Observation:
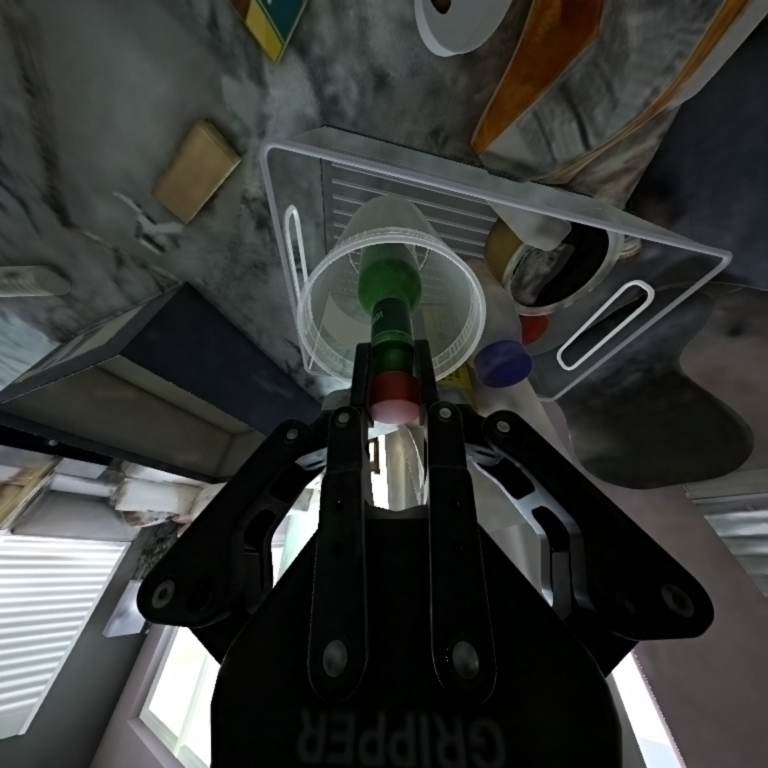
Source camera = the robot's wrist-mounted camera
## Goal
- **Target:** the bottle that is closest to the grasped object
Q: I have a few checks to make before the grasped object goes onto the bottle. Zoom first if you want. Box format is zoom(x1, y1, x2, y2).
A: zoom(350, 330, 450, 430)
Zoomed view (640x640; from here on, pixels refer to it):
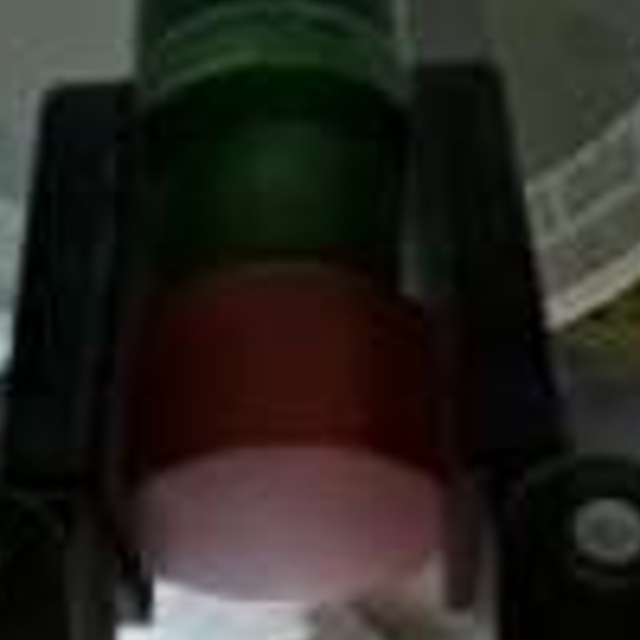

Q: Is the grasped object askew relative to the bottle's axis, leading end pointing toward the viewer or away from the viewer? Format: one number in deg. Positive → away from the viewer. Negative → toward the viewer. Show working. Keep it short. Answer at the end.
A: If it were straight, the grasped object would be seen about 52° from end-on
It's seen about 54° from end-on
Its tail end leans 54 - 52 = 2° away from the viewer, so its leading end points toward the viewer
Answer: -2

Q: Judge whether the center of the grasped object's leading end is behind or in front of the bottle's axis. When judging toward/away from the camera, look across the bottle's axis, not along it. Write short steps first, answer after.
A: Leading end at (281, 360), bottle at (279, 335)
Gap along the axis ≈ 5.4 mm
Pushed straight on, it lands at (279, 304)
Its miss has a component of 31.2 px toward the viewer
Scale that way ≈ 8.23 px/mm
Offset = 31.2 / 8.23 = 3.8 mm
Answer: in front
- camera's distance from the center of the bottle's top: 11.5 cm
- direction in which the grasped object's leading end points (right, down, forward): [0.00, -0.80, 0.60]
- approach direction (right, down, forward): [0.00, -0.78, 0.62]
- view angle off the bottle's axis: 51°
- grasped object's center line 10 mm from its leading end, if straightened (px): (285, 473)
